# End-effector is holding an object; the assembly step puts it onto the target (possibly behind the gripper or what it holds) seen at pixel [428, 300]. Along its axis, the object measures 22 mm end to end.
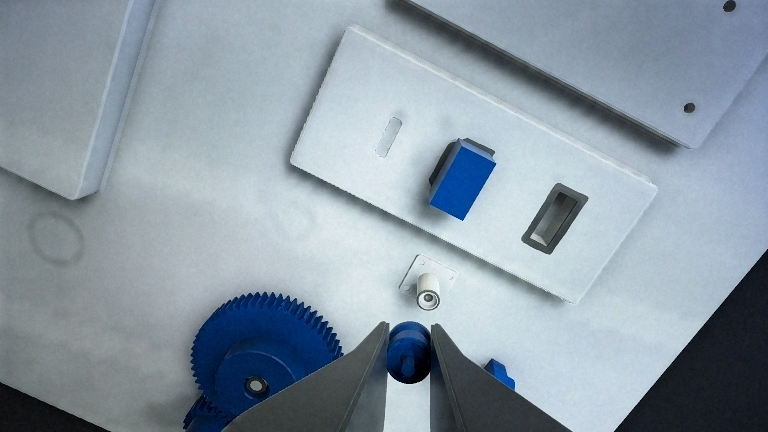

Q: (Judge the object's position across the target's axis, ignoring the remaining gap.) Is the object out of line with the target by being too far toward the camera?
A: No
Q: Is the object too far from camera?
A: Yes
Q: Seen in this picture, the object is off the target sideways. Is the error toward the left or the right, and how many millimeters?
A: Toward the left, 5.7 mm
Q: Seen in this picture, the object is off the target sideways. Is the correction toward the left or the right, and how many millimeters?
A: Toward the right, 5.7 mm
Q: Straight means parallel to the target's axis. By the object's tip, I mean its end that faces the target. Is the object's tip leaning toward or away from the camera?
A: It's leaning away from the camera.
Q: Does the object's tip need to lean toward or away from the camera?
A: It needs to lean toward the camera.
